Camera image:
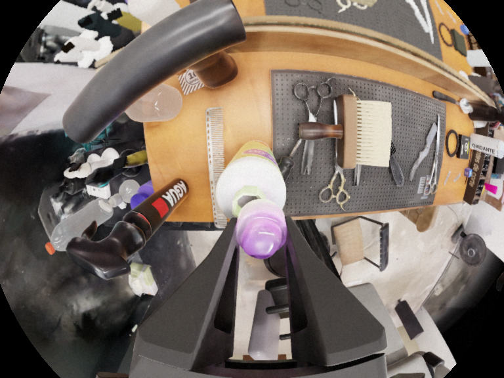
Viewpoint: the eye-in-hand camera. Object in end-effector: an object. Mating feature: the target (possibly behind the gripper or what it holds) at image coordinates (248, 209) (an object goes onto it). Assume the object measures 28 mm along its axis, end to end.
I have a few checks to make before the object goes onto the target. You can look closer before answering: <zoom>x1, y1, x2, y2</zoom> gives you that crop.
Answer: <zoom>200, 180, 310, 290</zoom>
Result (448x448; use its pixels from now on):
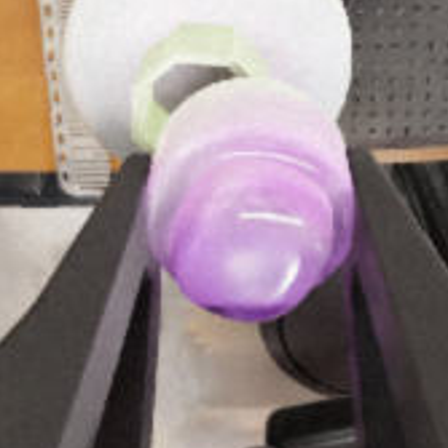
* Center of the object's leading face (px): x=250, y=161
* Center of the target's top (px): x=199, y=119
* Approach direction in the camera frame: [0.04, -0.34, 0.94]
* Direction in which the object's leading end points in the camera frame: [0.06, -0.33, 0.94]
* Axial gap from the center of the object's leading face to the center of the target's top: 7.2 mm
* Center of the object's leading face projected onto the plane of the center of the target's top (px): x=250, y=138
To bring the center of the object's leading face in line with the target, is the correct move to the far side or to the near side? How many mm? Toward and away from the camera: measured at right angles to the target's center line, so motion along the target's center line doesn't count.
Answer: Near side, 2.9 mm
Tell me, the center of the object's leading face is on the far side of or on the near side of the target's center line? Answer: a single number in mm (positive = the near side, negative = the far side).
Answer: -2.9
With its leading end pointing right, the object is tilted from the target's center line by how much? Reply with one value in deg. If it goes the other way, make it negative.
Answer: 1
